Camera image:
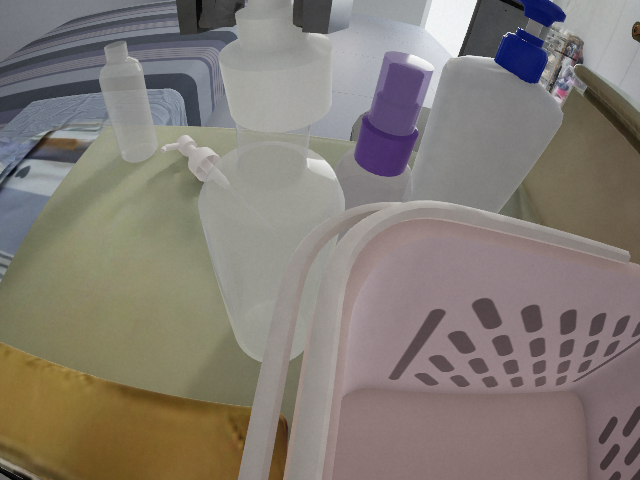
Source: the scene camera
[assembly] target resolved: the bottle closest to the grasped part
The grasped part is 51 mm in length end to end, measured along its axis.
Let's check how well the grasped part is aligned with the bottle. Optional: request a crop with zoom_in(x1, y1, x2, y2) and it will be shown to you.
zoom_in(120, 0, 380, 260)
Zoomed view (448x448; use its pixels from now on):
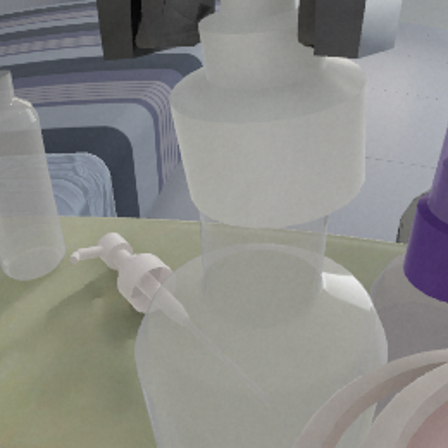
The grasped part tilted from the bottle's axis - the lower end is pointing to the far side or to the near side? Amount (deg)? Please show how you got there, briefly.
If it were straight, the grasped part would be seen about 63° from end-on
It's seen about 59° from end-on
Its back end leans 63 - 59 = 4° to the near side, so its lower end points to the far side
Answer: 4 degrees to the far side
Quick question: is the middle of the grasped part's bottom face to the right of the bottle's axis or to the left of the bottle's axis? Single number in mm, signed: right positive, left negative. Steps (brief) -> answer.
Lower end at [276, 178], bottle at [262, 281]
Gap along the axis ≈ 18.4 mm
Pushed straight on, it lands at [272, 278]
Its miss has a component of 9.9 px right
Scale that way ≈ 6.13 px/mm
Offset = 9.9 / 6.13 = 1.6 mm
Answer: 1.6
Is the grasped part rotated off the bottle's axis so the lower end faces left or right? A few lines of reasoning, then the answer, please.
Lower end at [276, 178]
20 mm back along its center line: [267, 46]
If it were straight, that would be at [286, 44]
The difference has a component of 18.1 px left
At about 8.11 px/mm, that's 18.1 / 8.11 = 2.2 mm
Its back end leans asin(2.2 / 20) = 6° that way, so its lower end points right
Answer: Right
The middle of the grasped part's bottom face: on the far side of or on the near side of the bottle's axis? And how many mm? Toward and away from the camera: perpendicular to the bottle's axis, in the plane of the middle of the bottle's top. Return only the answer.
1.0 mm to the far side
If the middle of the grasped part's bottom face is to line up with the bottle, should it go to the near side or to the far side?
Near side
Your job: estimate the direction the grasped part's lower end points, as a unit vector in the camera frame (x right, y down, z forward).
[-0.01, 0.56, 0.83]
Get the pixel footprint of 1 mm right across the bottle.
6.2
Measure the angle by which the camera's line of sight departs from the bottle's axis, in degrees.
52
